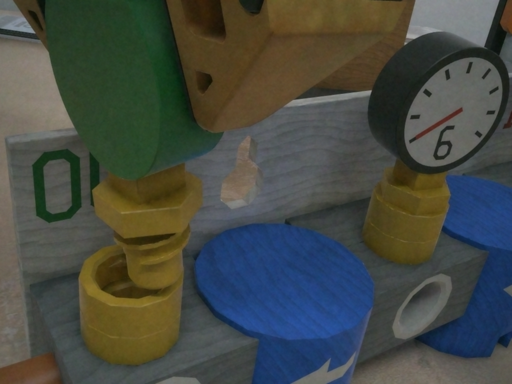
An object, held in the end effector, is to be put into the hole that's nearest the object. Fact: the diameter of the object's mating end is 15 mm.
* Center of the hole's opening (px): (132, 271)
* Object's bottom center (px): (156, 274)
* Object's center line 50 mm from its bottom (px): (140, 107)
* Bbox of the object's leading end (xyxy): [129, 258, 182, 291]
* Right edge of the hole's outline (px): (171, 272)
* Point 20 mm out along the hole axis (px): (134, 213)
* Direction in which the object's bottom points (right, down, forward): [-0.02, 0.86, 0.52]
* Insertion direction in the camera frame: [-0.12, 0.86, 0.50]
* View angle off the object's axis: 51°
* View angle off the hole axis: 51°
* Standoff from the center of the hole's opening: 4 mm
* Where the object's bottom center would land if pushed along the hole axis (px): (155, 285)

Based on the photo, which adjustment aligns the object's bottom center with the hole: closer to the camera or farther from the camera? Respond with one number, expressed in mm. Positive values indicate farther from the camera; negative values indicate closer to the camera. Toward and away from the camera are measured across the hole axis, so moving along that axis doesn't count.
6

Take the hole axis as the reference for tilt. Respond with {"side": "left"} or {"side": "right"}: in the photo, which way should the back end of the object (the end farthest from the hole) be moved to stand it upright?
{"side": "right"}

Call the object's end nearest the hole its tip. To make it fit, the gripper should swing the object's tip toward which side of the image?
Left
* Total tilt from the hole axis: 6°
